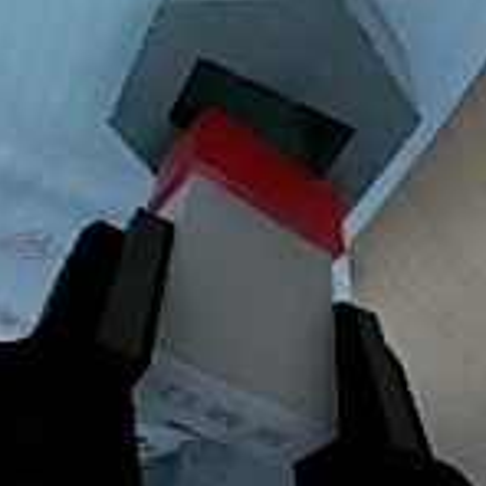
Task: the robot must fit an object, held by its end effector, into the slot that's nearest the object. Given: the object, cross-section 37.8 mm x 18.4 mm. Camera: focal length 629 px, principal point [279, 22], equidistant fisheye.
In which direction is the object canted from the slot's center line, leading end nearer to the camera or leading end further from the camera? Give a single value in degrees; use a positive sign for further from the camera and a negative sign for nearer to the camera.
5
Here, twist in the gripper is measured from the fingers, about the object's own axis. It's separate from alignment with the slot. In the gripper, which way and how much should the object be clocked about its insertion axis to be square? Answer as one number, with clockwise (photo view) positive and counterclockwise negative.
-7°
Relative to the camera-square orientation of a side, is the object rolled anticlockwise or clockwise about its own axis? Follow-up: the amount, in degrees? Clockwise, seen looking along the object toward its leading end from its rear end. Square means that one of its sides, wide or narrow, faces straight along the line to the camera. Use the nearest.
clockwise, 32 deg
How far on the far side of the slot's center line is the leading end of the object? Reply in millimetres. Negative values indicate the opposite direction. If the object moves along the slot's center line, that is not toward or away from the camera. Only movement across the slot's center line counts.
12
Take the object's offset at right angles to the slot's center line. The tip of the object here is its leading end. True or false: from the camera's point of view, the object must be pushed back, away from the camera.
False
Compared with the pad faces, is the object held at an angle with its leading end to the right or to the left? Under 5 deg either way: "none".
none
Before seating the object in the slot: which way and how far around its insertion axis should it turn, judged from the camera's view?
counterclockwise 11°
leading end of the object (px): [252, 176]
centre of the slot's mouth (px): [260, 125]
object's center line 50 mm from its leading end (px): [233, 346]
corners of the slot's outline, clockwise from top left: [198, 55], [358, 129], [316, 186], [165, 120]
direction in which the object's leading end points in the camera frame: [0.03, -0.36, 0.93]
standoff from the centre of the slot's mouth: 3 mm
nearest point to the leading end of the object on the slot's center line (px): [259, 134]
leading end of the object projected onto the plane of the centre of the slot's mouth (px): [254, 168]
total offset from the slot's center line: 12 mm
